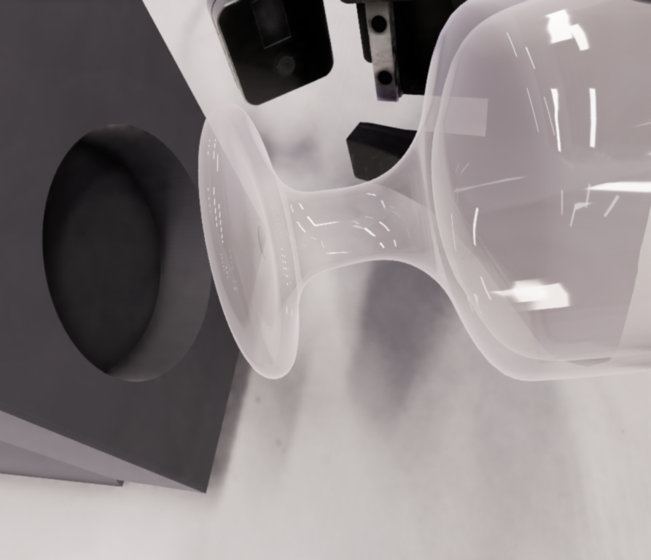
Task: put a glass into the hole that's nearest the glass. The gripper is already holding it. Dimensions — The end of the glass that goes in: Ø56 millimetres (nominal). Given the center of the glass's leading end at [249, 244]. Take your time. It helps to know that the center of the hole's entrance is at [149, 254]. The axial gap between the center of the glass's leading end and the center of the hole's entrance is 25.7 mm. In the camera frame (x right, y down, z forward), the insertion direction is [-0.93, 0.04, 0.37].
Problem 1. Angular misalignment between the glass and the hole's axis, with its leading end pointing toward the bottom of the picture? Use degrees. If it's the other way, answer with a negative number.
6
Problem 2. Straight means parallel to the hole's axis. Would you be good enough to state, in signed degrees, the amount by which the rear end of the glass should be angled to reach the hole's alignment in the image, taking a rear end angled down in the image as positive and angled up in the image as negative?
+6°
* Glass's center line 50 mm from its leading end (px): [502, 196]
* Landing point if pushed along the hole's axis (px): [148, 252]
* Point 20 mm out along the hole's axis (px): [225, 248]
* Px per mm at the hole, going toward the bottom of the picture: 4.3
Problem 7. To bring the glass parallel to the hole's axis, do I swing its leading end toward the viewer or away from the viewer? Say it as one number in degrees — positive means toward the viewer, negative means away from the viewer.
-10
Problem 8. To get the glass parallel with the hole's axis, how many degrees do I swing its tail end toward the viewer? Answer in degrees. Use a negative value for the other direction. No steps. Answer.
10
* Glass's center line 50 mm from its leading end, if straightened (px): [516, 224]
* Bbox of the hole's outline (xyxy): [42, 124, 211, 380]
